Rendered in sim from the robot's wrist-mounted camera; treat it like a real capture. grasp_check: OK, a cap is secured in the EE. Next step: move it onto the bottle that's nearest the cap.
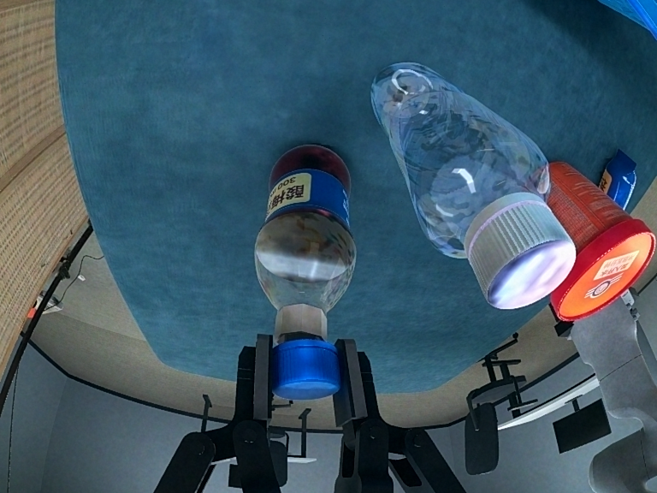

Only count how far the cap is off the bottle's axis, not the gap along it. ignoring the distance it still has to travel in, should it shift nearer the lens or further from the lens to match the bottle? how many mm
further from the lens, 3.3 mm
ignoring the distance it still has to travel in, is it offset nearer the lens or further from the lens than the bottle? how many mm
nearer the lens, 3.3 mm
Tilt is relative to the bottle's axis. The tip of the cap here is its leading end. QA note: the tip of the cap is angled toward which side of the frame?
Left
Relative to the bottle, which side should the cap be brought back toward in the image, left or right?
Left
